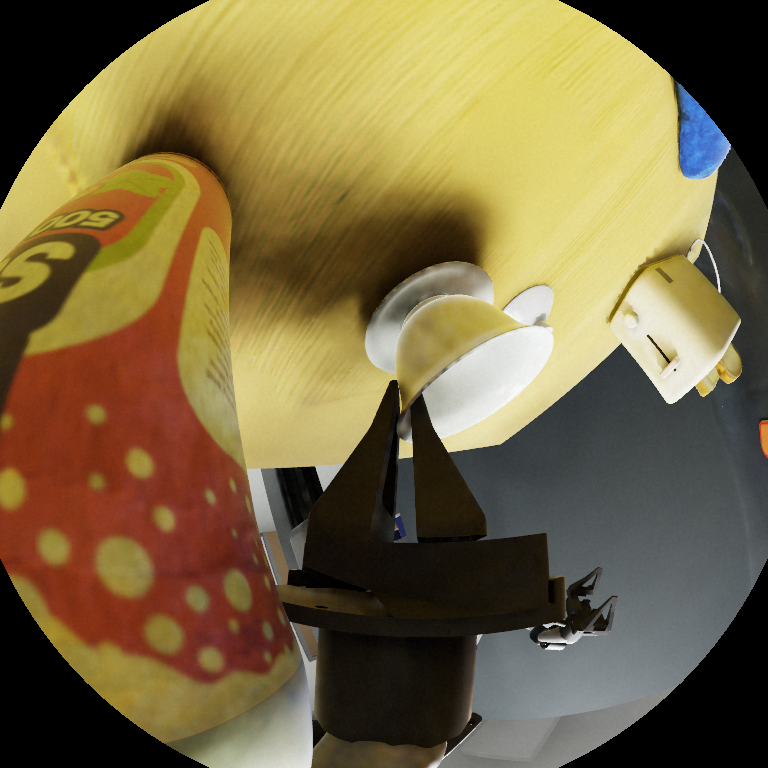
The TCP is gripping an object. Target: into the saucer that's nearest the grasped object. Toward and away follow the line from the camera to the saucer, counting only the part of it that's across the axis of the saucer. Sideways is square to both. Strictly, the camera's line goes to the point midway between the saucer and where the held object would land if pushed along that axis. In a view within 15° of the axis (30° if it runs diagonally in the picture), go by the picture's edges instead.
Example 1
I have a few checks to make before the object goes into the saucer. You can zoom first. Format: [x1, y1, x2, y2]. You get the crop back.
[230, 90, 550, 410]
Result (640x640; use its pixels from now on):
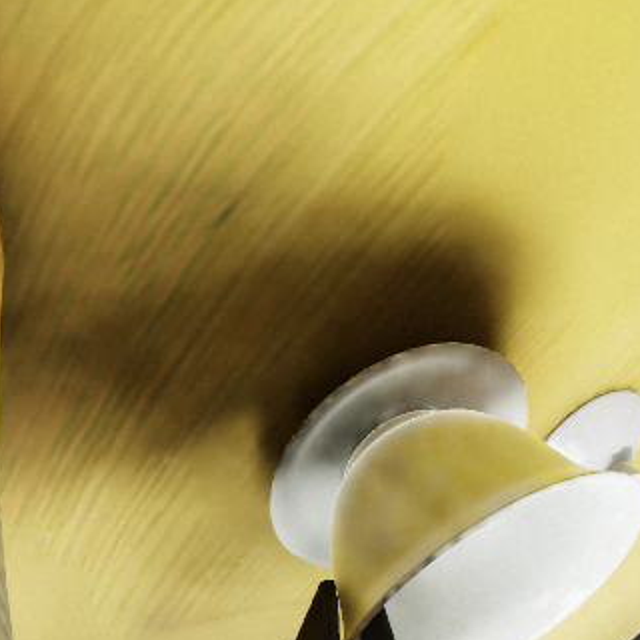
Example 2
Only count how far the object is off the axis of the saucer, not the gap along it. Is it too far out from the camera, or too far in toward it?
Too far in toward the camera, 17.5 mm.
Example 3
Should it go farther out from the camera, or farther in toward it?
Farther out from the camera, 17.5 mm.
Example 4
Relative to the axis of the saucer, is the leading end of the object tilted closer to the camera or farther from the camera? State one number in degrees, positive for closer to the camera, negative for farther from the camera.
+1
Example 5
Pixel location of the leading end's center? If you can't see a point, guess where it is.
(402, 460)
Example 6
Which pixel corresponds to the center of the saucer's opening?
(410, 470)
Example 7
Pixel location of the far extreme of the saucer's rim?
(449, 524)
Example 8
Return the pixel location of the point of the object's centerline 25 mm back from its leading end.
(447, 525)
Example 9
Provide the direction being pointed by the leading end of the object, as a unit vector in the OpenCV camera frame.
[-0.38, -0.78, 0.50]
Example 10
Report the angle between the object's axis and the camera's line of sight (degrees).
54
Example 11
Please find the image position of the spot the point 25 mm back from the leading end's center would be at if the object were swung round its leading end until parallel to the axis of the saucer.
(447, 524)
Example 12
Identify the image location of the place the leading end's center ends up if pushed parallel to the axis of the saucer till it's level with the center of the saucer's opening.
(388, 442)
